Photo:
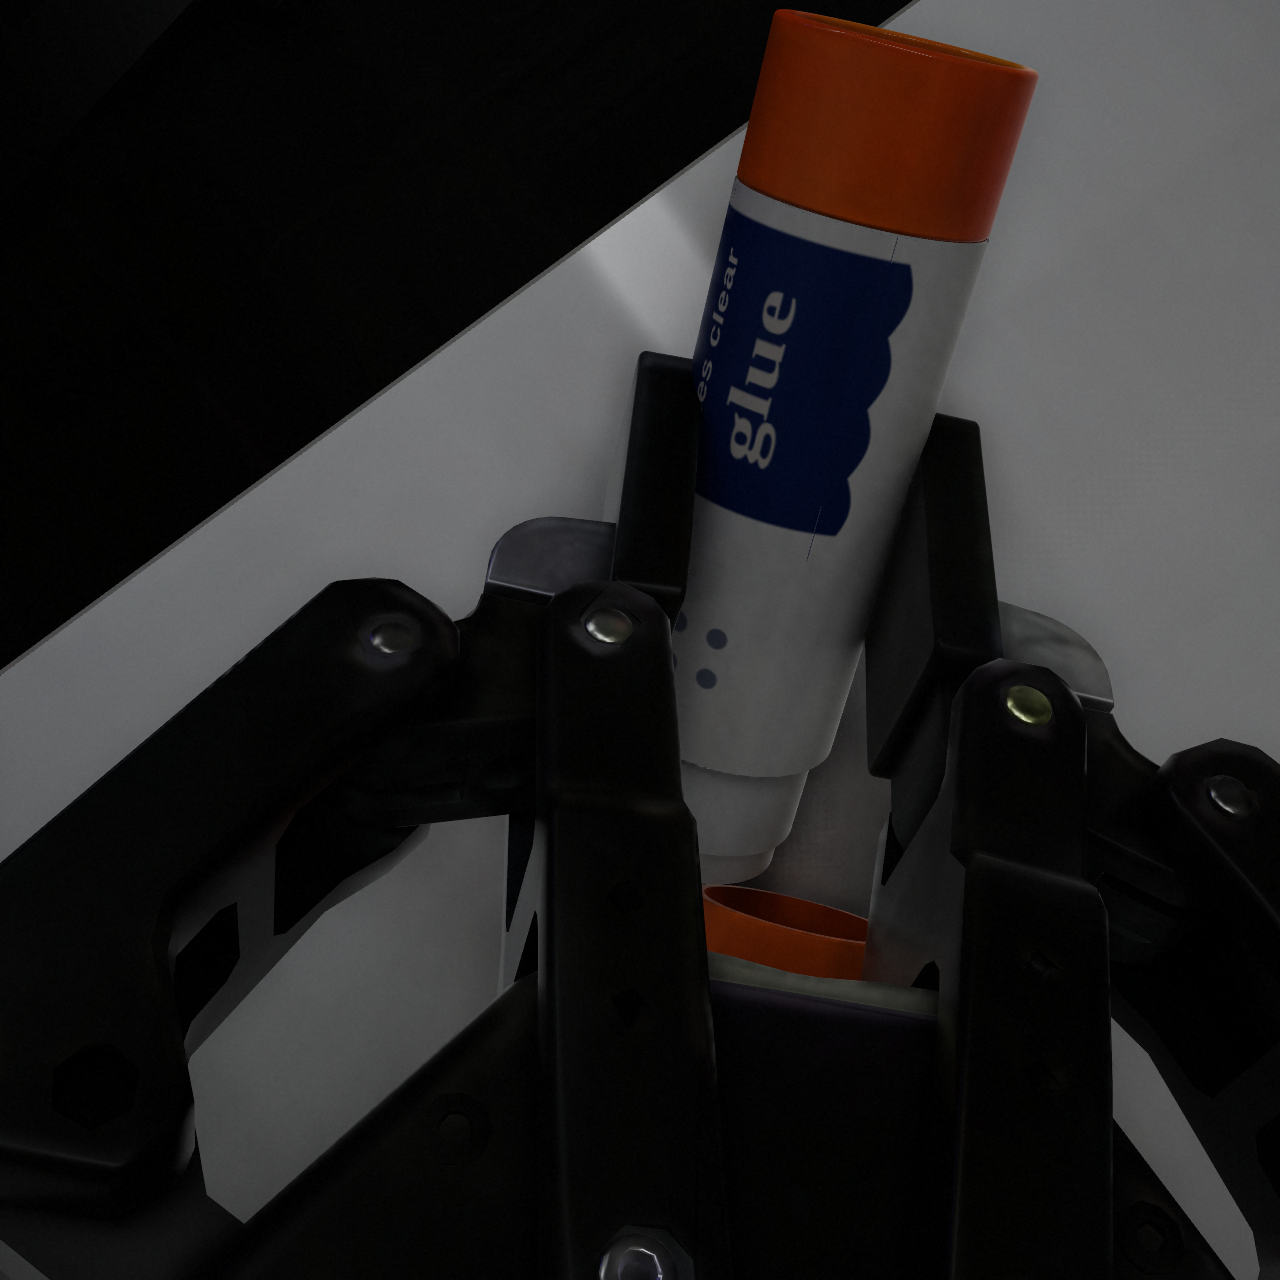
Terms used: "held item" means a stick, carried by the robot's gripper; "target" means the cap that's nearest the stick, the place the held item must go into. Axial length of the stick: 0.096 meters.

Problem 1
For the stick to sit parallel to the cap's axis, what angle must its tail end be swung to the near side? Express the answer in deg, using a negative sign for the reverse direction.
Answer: -25
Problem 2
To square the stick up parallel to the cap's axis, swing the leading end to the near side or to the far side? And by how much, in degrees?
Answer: near side, 25°
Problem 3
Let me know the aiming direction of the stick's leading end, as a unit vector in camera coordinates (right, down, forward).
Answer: [-0.21, 0.88, 0.43]
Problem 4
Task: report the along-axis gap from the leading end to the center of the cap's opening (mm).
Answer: 6.9 mm
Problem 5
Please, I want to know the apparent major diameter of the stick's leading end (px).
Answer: 167 px
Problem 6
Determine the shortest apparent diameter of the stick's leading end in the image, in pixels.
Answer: 89 px
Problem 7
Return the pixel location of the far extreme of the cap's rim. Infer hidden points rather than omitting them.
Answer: (797, 898)
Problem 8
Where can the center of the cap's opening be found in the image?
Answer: (797, 913)
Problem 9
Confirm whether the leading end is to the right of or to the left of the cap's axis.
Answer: left
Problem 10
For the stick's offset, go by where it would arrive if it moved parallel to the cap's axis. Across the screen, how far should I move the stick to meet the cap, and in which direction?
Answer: 15.3 mm to the right
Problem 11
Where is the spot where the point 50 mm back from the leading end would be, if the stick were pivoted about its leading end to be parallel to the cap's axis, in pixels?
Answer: (780, 447)
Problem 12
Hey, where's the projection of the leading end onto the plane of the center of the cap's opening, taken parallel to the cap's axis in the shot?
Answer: (679, 886)
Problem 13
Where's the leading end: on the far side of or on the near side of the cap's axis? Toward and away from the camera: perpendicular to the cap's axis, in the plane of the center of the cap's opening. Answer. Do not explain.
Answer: near side
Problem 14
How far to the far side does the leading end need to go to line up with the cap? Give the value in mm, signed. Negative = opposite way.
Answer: 2.3
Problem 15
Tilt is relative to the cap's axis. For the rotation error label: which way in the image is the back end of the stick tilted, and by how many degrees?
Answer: Right, 3°
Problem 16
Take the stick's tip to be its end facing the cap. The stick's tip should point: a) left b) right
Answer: b
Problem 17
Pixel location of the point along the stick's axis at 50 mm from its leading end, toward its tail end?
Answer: (791, 466)
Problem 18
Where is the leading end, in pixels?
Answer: (691, 833)
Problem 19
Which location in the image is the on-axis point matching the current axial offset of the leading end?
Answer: (810, 860)
